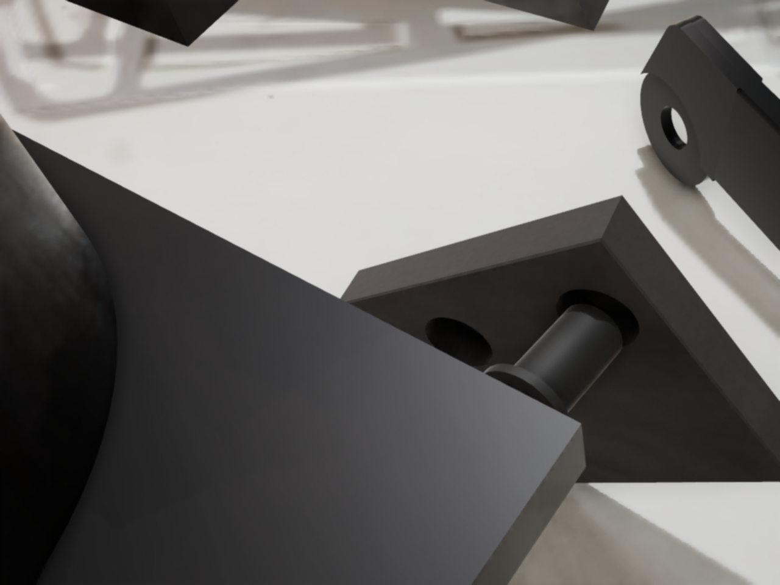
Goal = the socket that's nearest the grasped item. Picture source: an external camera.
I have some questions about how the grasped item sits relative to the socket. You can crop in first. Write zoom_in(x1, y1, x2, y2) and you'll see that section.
zoom_in(510, 260, 690, 440)
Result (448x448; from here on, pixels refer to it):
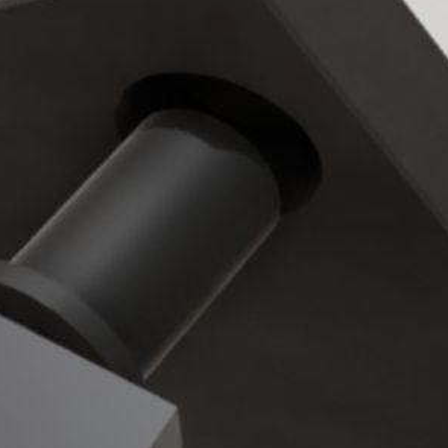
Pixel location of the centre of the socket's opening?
(216, 146)
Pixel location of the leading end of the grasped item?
(205, 177)
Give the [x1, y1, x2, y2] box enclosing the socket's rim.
[115, 72, 322, 217]
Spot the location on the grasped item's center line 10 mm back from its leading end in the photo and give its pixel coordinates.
(146, 244)
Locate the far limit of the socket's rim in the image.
(191, 201)
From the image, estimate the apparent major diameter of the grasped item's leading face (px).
168
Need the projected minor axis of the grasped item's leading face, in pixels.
108
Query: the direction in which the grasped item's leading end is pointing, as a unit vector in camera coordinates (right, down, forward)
[0.63, -0.54, 0.56]
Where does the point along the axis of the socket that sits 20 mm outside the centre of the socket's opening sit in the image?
(136, 321)
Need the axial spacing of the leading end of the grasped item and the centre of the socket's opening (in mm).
4
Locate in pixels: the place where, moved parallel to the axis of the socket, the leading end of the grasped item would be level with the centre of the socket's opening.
(222, 142)
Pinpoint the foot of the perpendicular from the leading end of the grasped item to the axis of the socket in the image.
(200, 181)
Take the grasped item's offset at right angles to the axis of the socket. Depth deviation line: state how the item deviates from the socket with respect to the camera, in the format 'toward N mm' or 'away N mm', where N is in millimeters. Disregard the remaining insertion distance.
toward 1 mm
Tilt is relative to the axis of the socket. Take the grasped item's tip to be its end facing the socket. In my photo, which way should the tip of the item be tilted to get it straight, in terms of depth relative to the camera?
Toward the camera
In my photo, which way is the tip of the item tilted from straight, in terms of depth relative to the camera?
Away from the camera
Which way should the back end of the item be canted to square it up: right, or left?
It should be canted right.
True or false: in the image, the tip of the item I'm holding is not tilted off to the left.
True
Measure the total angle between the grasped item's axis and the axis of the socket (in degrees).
14.6
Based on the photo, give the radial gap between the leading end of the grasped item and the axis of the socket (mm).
1
